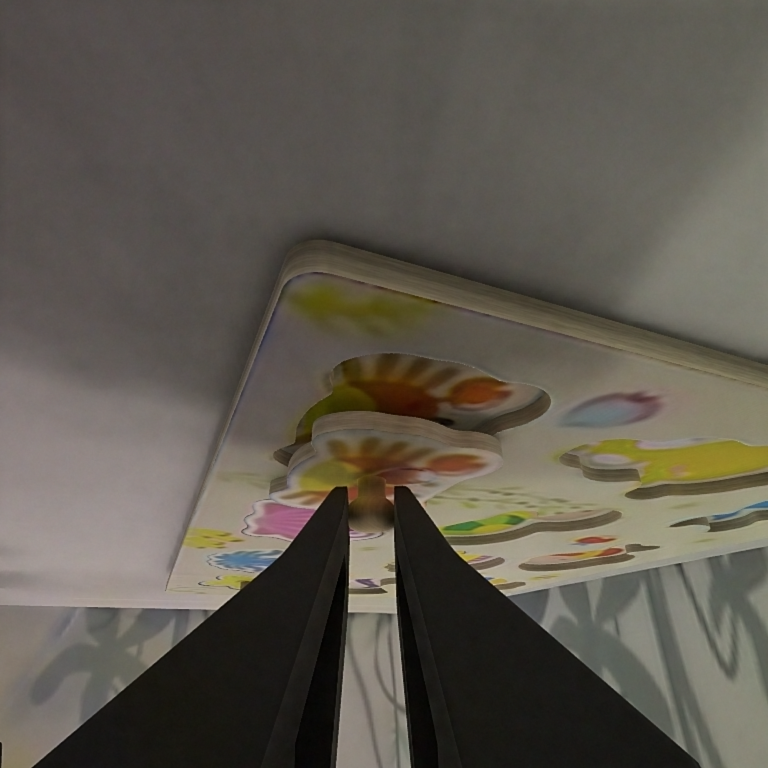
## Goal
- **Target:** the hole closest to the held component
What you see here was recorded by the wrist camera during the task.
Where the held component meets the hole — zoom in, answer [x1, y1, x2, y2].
[180, 280, 640, 740]
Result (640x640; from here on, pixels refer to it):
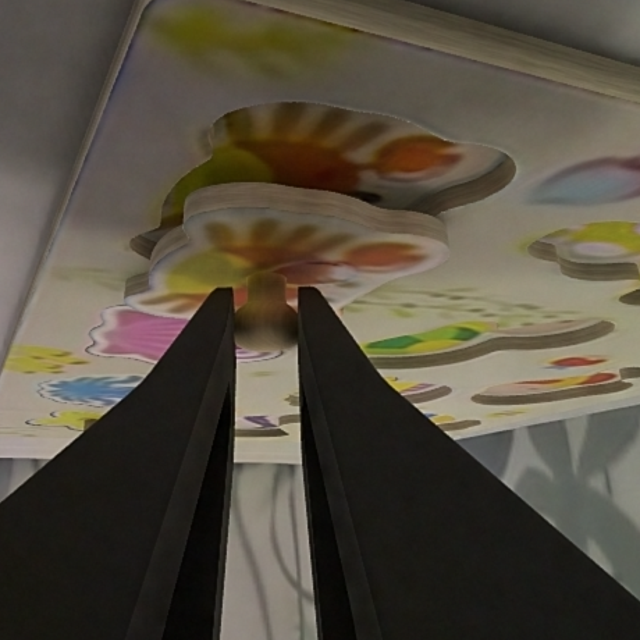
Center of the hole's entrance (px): (306,215)
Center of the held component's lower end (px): (274,261)
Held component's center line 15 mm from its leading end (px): (273,348)
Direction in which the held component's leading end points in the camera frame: [0.00, -0.87, 0.49]
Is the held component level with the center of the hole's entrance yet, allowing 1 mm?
Yes
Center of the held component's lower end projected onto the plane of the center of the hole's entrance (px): (274,256)
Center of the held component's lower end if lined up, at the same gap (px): (306,220)
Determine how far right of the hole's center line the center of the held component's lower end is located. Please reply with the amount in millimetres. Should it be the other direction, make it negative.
-5.4
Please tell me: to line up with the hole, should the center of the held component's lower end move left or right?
Right
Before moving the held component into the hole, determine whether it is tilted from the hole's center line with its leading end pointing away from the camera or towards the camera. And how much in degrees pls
0°
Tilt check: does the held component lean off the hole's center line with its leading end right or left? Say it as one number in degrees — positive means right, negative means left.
1
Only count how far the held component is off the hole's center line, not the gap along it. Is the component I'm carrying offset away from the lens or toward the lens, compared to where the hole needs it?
It's offset away from the lens.
